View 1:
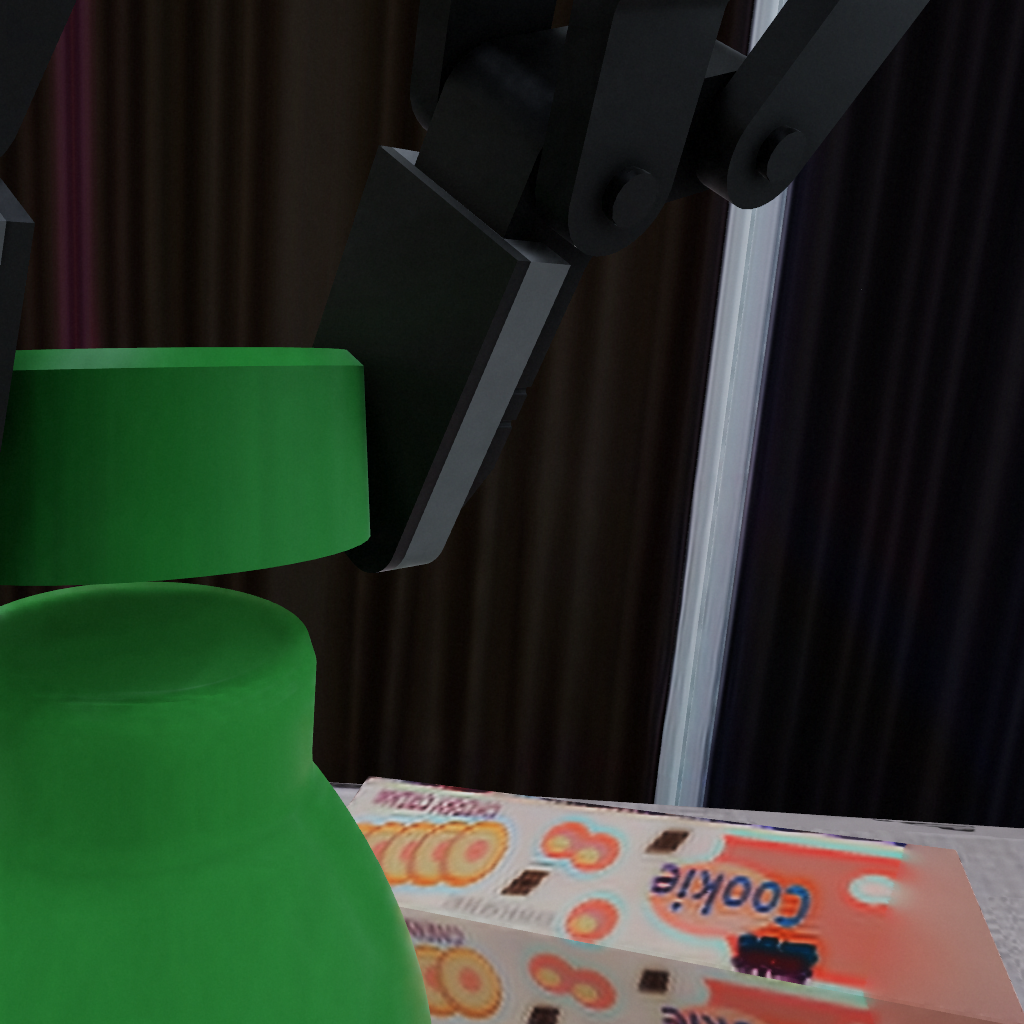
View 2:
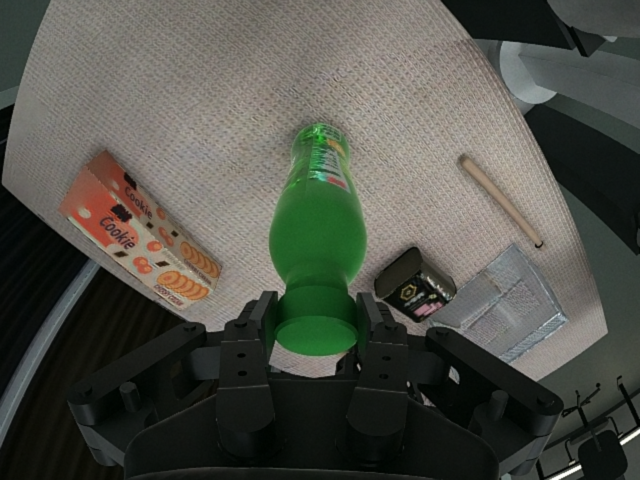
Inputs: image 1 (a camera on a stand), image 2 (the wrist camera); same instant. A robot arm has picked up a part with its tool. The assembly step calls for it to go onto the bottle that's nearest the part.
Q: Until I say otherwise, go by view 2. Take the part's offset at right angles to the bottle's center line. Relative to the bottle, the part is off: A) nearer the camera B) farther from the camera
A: A
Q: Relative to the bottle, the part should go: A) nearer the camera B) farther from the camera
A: B
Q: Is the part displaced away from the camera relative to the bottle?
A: No
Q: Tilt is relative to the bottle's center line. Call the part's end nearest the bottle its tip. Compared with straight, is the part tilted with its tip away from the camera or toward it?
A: It's tilted with its tip toward the camera.
